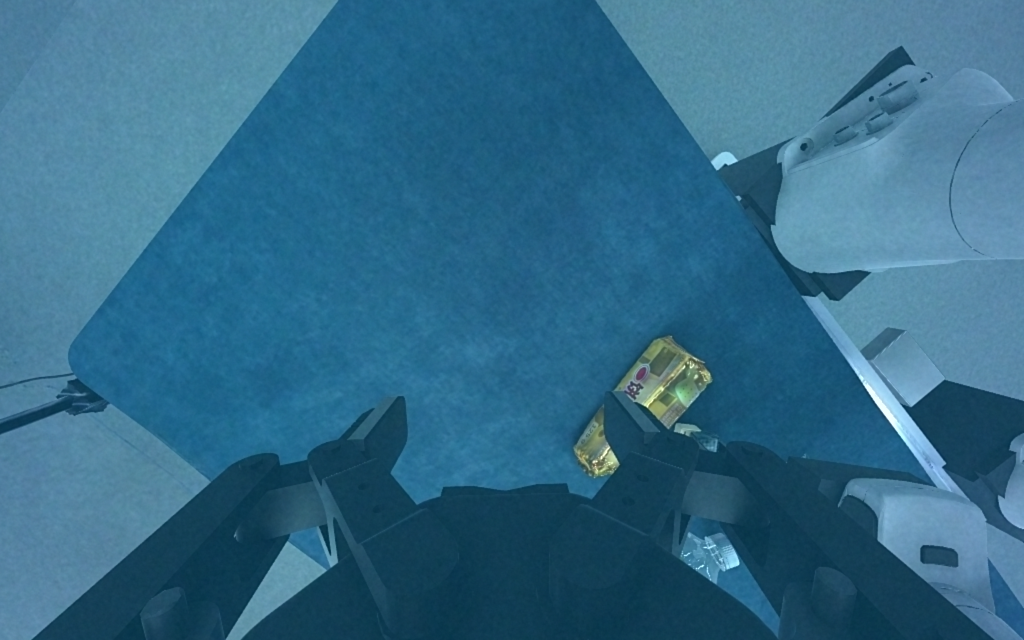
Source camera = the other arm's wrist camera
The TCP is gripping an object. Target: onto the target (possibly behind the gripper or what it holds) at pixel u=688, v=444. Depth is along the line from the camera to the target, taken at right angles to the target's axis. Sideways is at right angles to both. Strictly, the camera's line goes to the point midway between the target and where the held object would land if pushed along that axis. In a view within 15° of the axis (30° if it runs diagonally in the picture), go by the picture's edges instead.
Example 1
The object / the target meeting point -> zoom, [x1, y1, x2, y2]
[650, 400, 750, 500]
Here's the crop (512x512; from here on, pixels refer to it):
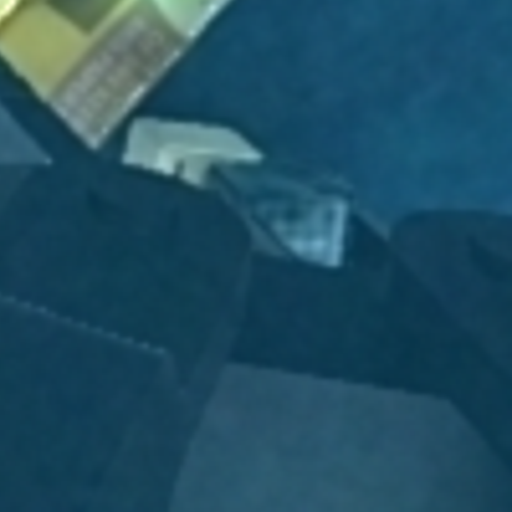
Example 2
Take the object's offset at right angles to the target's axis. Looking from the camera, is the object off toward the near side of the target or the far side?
Far side
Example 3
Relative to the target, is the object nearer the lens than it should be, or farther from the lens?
Farther
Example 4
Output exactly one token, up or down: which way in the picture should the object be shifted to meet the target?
down
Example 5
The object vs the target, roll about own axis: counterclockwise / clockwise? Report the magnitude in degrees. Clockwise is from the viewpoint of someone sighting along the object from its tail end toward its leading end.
10.0° counterclockwise
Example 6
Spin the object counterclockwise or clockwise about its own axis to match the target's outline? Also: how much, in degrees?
10.0° clockwise
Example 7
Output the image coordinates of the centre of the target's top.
x=199, y=229
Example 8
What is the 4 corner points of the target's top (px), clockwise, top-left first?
x=165, y=147, x=269, y=159, x=231, y=310, x=129, y=298
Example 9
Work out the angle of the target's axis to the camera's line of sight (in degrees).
40.8
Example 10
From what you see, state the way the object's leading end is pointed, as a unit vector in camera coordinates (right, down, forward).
[-0.01, -0.18, 0.98]
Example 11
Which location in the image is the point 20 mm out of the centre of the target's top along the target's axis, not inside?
x=247, y=277
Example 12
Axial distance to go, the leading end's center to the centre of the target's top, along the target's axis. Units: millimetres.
3 mm
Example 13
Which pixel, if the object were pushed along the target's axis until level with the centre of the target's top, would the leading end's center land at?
x=249, y=219
